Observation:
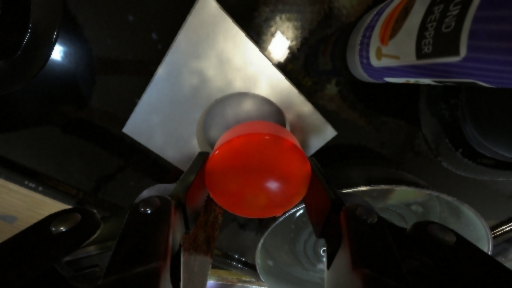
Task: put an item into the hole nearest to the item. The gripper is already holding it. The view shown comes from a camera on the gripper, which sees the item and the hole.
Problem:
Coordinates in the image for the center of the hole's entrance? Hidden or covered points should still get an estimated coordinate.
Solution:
[243, 139]
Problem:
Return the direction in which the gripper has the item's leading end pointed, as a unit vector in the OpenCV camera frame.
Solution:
[0.00, -0.43, 0.90]
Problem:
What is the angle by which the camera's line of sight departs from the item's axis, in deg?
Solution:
32
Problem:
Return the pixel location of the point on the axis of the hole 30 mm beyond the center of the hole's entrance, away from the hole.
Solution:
[237, 165]
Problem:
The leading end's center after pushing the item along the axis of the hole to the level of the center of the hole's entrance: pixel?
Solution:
[257, 159]
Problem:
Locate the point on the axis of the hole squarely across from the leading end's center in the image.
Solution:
[243, 139]
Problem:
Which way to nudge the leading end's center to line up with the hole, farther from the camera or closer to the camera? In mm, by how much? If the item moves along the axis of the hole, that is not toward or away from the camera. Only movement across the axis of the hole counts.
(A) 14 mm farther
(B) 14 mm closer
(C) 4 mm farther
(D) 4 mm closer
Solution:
B
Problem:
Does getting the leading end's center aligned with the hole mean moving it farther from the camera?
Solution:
No
